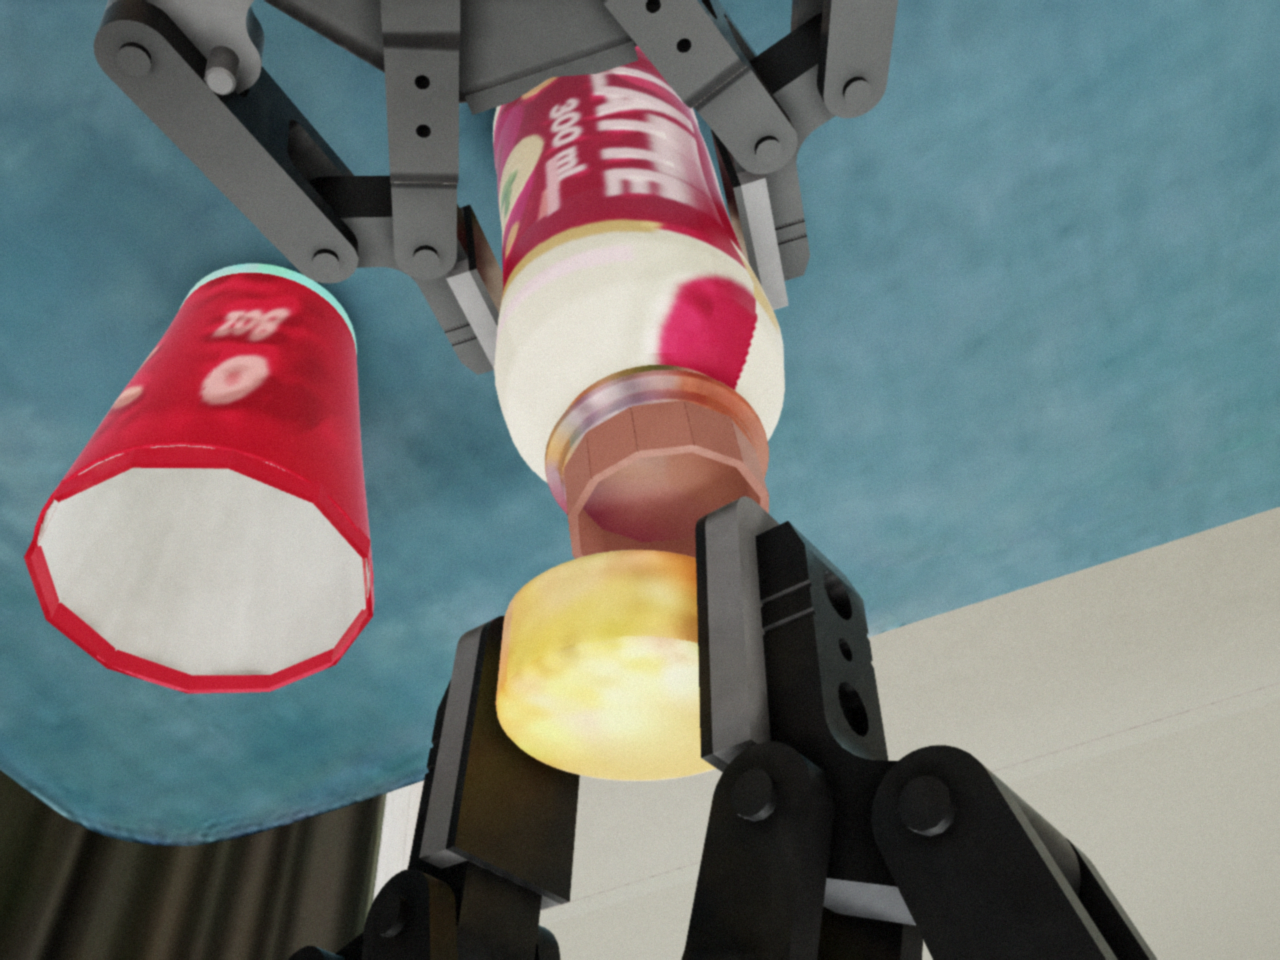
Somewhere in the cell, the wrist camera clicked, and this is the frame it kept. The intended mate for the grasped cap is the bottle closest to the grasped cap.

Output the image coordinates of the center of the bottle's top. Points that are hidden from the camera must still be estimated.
(669, 526)
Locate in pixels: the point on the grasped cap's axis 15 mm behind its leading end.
(635, 714)
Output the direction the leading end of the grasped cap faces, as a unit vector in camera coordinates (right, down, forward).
[0.02, -0.73, 0.68]
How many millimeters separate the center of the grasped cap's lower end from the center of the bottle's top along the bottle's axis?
21 mm
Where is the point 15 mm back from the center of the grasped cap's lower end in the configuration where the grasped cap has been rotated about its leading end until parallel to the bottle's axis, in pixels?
(650, 705)
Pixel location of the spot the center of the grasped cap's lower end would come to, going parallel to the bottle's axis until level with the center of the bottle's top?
(623, 527)
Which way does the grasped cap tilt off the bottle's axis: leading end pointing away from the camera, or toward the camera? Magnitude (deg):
toward, 7°
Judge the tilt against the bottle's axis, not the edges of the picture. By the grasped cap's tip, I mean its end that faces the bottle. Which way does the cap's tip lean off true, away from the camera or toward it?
Toward
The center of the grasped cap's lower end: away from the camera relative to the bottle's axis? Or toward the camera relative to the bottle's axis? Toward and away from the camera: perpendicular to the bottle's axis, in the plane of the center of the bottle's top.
toward
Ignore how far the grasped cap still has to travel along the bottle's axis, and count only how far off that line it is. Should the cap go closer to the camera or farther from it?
Farther
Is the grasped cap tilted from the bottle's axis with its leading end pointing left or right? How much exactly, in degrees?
right, 8°
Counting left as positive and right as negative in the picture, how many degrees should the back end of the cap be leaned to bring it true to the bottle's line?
-8°
